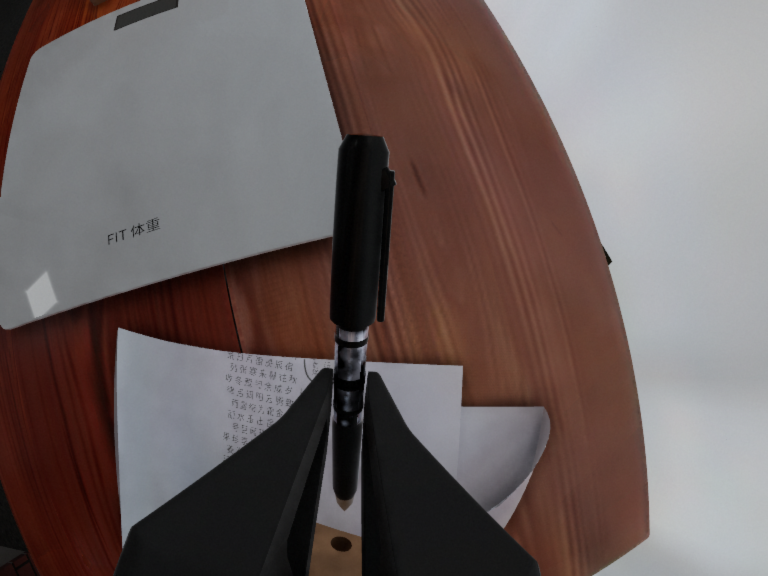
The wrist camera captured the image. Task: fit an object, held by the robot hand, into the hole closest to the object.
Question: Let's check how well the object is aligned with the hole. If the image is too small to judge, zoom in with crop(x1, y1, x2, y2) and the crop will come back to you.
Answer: crop(280, 436, 420, 576)
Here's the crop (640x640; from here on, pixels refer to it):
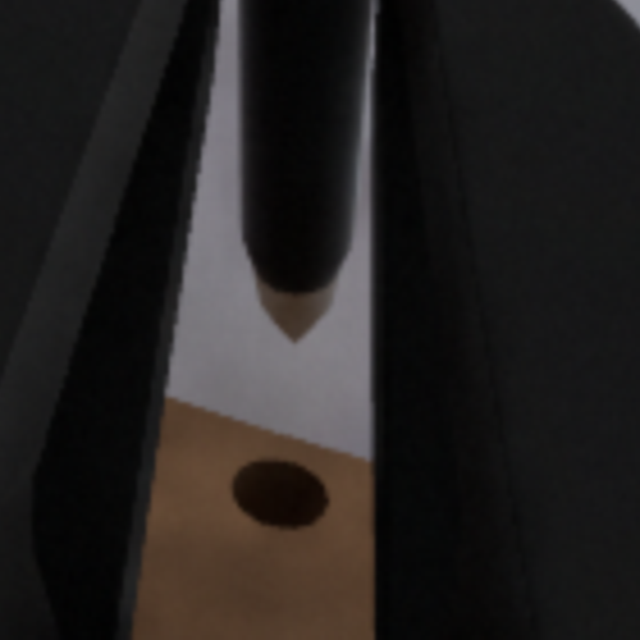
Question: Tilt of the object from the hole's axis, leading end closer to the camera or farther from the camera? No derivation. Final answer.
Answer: Farther
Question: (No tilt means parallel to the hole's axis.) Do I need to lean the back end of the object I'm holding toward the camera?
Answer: No.
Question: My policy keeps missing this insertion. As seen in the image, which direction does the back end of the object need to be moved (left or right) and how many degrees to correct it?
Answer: Right, 7 degrees
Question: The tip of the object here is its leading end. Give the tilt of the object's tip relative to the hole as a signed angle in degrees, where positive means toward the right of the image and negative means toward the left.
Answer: +7°
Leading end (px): [294, 344]
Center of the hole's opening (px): [280, 493]
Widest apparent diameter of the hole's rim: 98 px
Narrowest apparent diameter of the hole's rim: 66 px
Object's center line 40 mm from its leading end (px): [301, 79]
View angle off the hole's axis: 43 degrees
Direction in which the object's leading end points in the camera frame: [-0.09, 0.91, 0.41]
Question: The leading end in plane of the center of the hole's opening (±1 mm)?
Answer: No
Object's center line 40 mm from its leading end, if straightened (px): [385, 2]
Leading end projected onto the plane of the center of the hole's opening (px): [254, 491]
